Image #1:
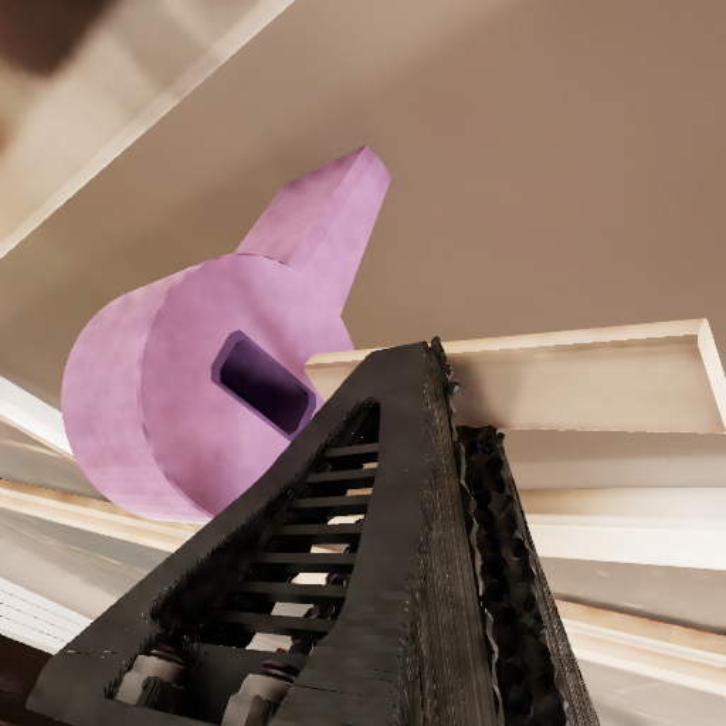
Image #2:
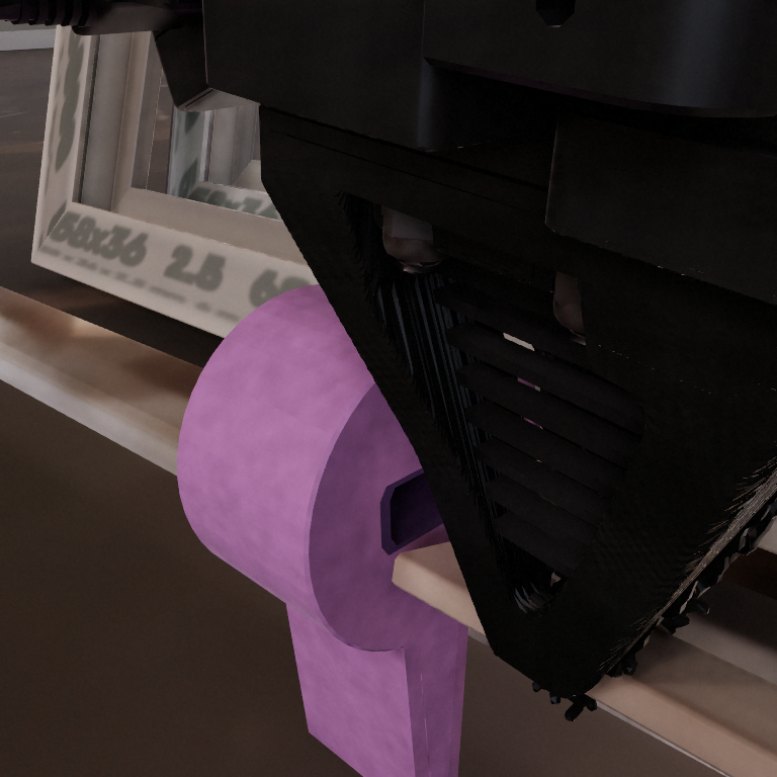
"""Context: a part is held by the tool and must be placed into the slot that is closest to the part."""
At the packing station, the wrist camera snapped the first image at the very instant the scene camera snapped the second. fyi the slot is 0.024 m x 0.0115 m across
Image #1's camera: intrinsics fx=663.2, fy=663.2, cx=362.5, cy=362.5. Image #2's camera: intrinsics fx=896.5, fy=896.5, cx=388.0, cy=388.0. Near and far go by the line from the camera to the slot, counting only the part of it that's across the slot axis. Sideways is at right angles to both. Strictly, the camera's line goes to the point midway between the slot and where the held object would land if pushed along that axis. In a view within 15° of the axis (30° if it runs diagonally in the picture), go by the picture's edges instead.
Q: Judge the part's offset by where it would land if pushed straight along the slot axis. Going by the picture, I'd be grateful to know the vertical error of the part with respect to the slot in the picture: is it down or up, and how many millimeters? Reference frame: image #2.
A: Down, 10.8 mm
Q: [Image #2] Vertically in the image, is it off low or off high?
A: Low
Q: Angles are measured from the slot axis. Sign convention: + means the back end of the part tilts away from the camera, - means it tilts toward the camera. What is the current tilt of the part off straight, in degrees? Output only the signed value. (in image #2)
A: -4
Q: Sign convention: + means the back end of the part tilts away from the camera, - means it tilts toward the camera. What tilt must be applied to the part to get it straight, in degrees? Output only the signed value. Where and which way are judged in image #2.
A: +4
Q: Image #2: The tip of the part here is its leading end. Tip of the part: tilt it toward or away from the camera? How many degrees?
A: Toward, 4°
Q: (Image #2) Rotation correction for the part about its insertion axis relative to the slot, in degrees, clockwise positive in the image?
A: -15
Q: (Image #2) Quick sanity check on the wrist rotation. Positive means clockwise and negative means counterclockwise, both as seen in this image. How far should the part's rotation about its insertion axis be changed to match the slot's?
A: -15°
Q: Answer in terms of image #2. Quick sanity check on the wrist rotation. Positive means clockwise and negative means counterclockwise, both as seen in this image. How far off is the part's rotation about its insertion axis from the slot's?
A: 15°
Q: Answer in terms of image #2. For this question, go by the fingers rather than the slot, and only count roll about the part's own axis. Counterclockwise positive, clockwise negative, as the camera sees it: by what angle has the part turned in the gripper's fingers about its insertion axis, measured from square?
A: -16°
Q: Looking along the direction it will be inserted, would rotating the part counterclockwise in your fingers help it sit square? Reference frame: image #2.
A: Yes
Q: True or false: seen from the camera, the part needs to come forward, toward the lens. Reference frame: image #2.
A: False
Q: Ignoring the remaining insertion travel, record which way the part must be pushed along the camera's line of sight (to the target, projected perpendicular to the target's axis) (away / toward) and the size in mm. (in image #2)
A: Away, 4.1 mm
